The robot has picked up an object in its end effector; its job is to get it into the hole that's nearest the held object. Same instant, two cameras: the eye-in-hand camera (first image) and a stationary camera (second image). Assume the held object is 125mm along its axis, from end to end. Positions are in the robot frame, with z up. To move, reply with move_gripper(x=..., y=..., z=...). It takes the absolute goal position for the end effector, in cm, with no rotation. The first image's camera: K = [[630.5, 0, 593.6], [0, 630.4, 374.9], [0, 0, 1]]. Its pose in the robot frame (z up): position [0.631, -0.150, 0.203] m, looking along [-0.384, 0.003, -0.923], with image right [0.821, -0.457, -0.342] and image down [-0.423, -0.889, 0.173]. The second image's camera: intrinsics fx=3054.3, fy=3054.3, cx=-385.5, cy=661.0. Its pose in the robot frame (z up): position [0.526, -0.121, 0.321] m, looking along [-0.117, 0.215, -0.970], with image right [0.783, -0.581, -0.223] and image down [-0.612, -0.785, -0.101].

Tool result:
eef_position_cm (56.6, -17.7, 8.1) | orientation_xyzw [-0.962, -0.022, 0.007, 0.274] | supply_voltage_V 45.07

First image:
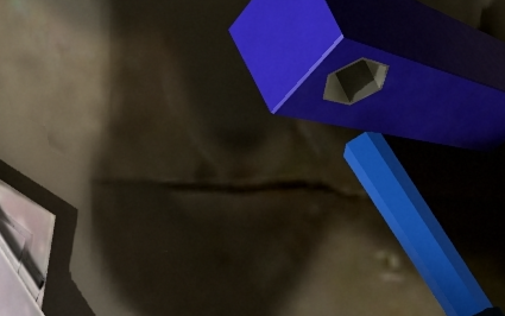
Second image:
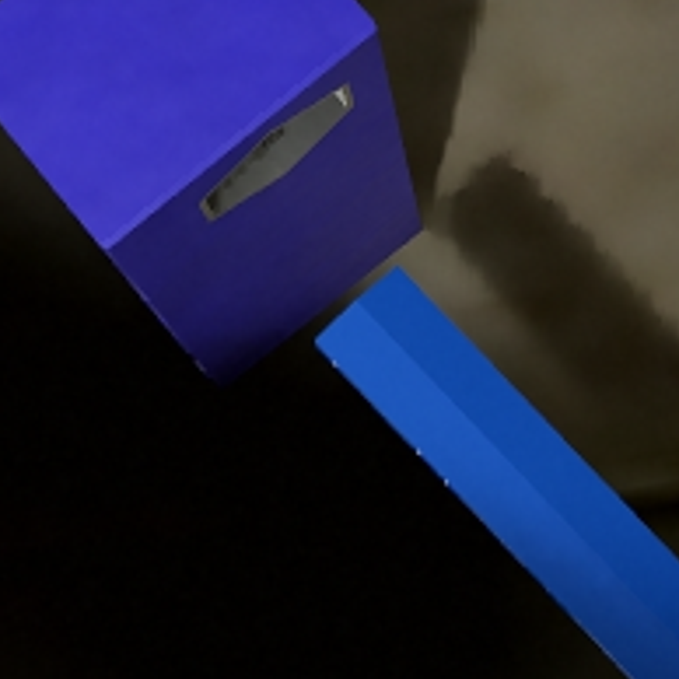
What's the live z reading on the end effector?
8.1 cm
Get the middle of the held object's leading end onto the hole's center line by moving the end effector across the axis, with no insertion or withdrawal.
move_gripper(x=56.9, y=-17.7, z=7.7)
